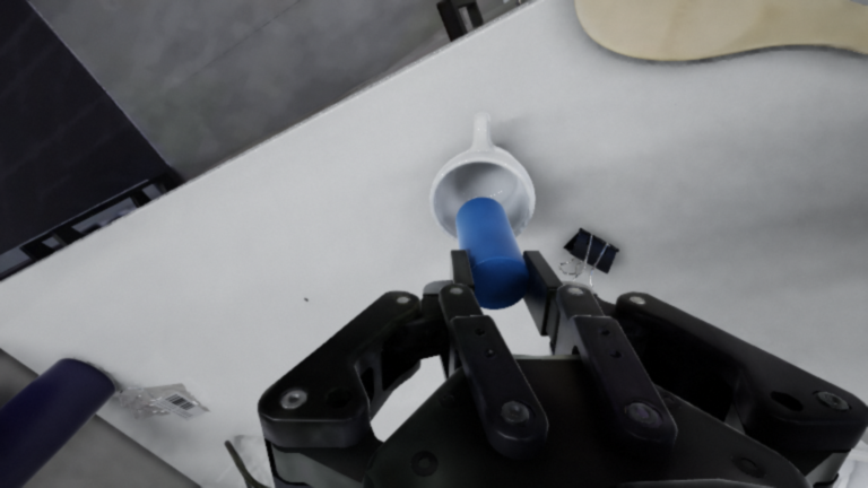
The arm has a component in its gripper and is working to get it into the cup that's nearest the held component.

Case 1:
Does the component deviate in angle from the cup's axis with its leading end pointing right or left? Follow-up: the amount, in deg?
11.1° left

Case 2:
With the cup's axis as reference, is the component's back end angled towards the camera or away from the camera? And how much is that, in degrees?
4.2° towards

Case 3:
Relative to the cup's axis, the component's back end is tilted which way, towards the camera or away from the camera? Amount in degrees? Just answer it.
4.2° towards

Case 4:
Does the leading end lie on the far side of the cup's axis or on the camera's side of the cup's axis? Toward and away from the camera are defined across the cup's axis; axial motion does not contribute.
far side

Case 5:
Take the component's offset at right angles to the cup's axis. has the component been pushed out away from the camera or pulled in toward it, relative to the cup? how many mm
pushed out away from the camera, 3 mm

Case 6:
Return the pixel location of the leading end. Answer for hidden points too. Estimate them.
[480, 219]

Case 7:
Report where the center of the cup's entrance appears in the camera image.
[480, 207]

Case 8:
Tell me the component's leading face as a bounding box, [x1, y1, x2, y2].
[455, 196, 506, 241]

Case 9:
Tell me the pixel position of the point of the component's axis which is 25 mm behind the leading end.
[486, 242]

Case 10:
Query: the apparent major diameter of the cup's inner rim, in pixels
95

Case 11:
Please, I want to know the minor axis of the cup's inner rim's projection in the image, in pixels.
83

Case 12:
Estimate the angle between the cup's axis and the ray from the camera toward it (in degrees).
29.0

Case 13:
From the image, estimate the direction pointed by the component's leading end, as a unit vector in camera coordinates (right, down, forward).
[-0.01, -0.52, 0.85]

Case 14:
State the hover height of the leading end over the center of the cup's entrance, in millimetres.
10

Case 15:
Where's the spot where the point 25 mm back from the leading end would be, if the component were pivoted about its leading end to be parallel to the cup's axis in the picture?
[476, 244]

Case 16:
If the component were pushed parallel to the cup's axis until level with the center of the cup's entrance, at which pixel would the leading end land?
[482, 211]
